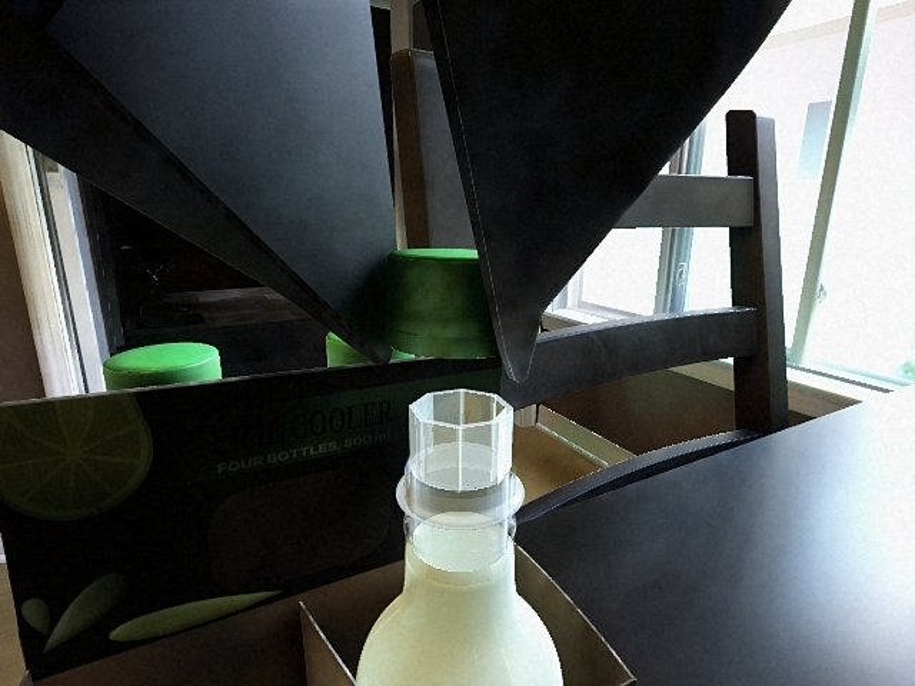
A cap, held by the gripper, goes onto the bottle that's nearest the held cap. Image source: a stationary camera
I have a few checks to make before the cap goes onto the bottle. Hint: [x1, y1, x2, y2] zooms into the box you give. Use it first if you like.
[270, 170, 570, 470]
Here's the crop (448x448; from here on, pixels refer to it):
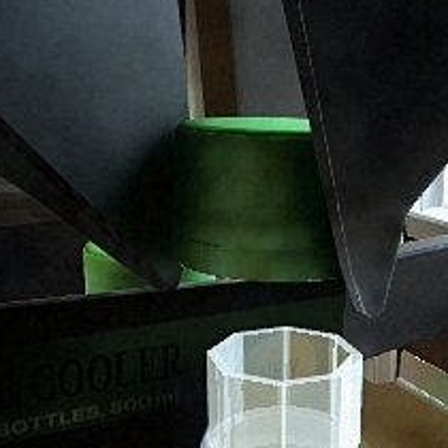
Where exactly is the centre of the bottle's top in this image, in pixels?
(283, 353)
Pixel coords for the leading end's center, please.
(272, 255)
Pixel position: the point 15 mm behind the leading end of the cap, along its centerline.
(276, 137)
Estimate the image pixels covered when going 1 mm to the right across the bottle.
7.5
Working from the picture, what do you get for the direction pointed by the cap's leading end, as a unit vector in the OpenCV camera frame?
[-0.03, 0.97, 0.24]
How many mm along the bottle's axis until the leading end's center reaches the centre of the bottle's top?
13.6 mm
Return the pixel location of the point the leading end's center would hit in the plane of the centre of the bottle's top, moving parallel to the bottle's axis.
(272, 354)
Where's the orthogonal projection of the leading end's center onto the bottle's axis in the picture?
(284, 254)
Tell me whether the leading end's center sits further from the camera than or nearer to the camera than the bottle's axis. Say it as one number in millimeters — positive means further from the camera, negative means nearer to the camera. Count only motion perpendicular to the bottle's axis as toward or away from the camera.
-0.5
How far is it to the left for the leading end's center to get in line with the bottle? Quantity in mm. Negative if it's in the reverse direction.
-1.5
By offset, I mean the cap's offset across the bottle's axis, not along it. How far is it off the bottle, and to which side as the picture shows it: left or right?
1.5 mm to the left
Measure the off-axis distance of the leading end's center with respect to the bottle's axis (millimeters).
1.5 mm
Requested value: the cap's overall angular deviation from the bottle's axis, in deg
2.1 degrees
